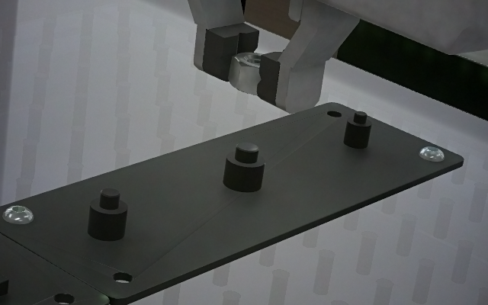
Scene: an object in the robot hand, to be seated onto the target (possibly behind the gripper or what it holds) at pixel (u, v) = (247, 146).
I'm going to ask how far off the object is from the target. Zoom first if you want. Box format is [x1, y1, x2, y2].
[180, 60, 310, 190]
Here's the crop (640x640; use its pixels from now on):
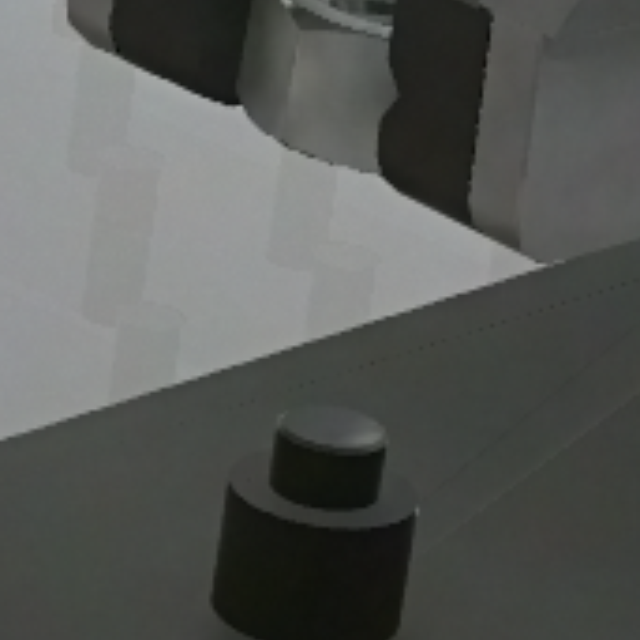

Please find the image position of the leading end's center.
(374,135)

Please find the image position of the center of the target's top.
(332,425)

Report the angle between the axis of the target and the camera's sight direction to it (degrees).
67.1°

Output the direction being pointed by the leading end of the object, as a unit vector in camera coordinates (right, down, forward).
[-0.18, 0.92, 0.34]

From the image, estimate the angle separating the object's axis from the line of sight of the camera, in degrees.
72.8°

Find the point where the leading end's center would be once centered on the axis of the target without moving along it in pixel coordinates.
(376,131)

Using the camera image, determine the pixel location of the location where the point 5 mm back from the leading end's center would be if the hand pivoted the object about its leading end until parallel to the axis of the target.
(384,71)

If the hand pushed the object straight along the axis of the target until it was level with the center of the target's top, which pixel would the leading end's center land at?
(330,430)

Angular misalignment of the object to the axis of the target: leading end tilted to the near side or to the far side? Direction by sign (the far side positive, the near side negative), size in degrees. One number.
-3.4

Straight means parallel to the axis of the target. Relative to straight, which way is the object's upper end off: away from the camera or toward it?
Its upper end is off away from the camera.

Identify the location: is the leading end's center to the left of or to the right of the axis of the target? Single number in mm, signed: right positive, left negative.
-0.1

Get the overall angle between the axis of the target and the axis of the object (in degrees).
4.1°
